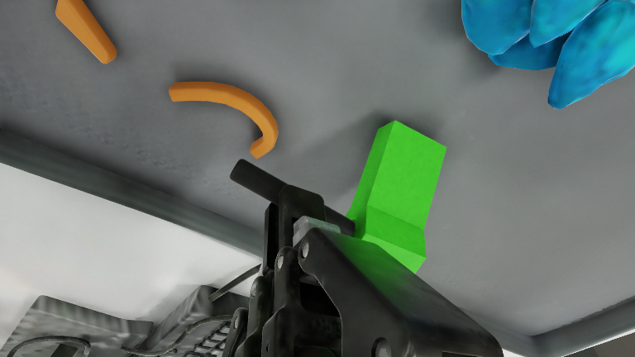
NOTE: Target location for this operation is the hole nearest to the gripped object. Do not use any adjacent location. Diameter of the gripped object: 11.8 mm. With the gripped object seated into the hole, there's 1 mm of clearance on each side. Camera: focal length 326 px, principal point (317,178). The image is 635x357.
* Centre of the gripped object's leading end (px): (350,232)
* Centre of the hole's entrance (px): (349,231)
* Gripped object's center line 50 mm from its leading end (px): (266,185)
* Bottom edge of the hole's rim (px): (345,243)
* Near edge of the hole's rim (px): (354,233)
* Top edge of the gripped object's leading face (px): (355,222)
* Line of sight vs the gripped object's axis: 69 degrees
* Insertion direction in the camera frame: [0.89, 0.39, 0.25]
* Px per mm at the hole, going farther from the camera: 0.7
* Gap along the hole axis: 2.3 mm
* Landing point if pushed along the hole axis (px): (354,233)

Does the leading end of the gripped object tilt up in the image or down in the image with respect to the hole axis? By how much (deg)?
Down, 7 degrees

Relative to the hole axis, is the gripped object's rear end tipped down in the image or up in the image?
Up

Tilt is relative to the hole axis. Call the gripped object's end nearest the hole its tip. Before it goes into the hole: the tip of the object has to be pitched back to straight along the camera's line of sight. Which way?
Away from the lens

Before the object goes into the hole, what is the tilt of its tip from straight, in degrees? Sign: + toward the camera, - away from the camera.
+2°

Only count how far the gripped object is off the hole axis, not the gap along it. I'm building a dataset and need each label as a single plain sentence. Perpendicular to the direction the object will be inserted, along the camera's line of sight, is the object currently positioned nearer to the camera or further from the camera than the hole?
It is positioned nearer to the camera.

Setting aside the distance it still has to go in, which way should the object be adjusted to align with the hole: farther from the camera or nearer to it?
Farther
